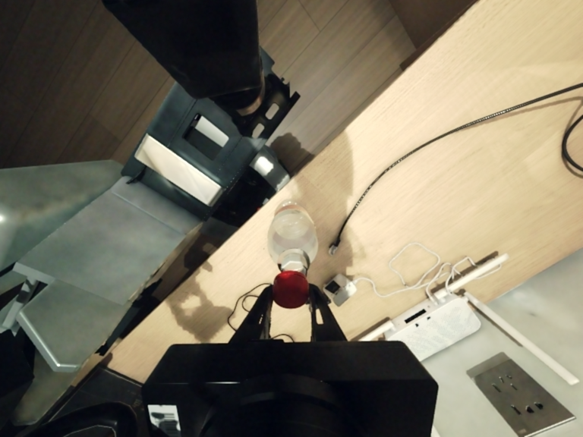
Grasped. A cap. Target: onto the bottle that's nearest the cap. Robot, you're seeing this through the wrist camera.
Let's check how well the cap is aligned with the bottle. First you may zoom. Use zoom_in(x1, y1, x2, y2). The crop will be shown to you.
zoom_in(250, 210, 350, 310)
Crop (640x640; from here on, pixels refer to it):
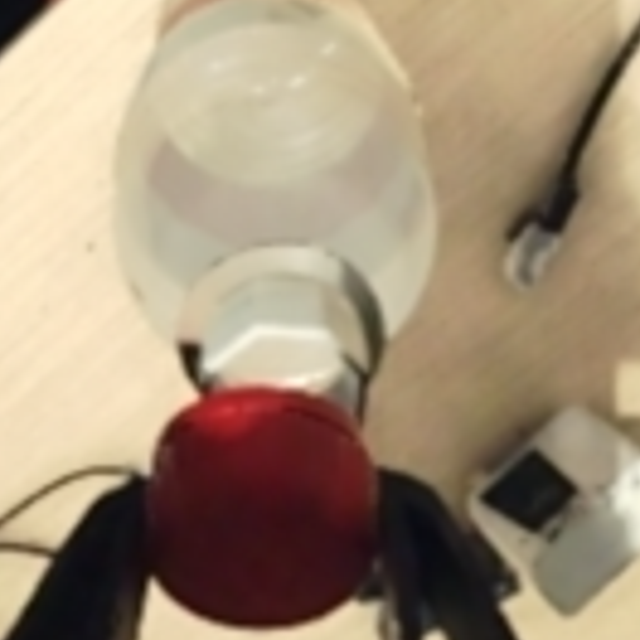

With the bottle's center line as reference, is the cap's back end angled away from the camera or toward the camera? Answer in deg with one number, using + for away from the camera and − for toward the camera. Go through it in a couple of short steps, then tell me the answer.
Leading end at [261, 461]
10 mm back along its center line: [261, 524]
If it were straight, that would be at [262, 511]
The difference has a component of 14.4 px away from the camera
At about 6.24 px/mm, that's 14.4 / 6.24 = 2.3 mm
Its back end leans asin(2.3 / 10) = 13° that way, so its leading end points toward the camera
Answer: 13

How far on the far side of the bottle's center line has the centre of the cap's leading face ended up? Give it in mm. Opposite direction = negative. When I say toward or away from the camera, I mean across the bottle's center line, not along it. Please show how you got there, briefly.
Leading end at [261, 461], bottle at [284, 401]
Gap along the axis ≈ 7.3 mm
Pushed straight on, it lands at [260, 428]
Its miss has a component of 26.8 px away from the camera
Scale that way ≈ 5.86 px/mm
Offset = 26.8 / 5.86 = 4.6 mm
Answer: 4.6
